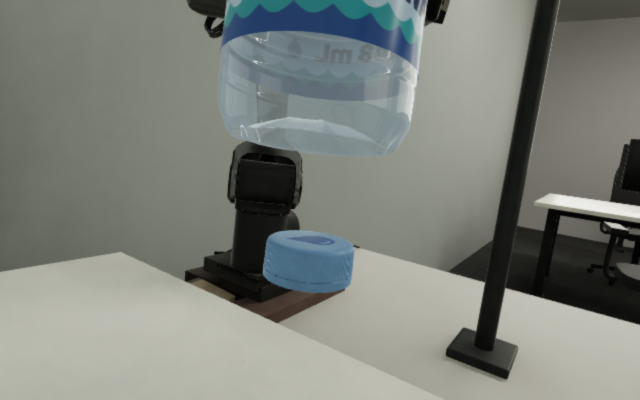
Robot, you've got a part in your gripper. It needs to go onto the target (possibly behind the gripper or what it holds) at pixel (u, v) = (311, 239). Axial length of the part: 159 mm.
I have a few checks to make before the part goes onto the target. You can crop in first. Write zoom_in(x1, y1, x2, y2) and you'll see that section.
zoom_in(140, 0, 530, 390)
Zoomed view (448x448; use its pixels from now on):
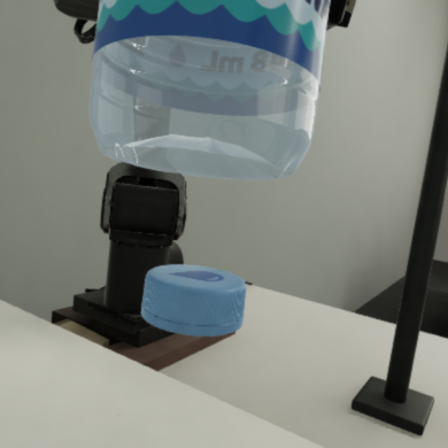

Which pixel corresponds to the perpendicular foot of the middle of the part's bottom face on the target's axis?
(209, 167)

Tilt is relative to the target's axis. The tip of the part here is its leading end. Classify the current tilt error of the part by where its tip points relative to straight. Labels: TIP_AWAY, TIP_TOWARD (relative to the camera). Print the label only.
TIP_TOWARD

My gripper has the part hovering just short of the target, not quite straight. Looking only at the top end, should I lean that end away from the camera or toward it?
Toward the camera.

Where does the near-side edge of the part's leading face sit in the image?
(196, 149)

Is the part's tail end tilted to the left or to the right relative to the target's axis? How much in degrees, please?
0°

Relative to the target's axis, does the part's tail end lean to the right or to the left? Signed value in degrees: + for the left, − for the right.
0

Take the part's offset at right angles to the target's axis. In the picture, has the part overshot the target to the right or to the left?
It has overshot to the left.

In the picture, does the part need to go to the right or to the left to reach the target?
It needs to go to the right.

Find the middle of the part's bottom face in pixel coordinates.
(196, 166)

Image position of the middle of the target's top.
(196, 275)

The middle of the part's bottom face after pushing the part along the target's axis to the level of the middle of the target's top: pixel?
(184, 275)

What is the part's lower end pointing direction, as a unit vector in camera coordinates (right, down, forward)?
[-0.12, 0.99, 0.01]
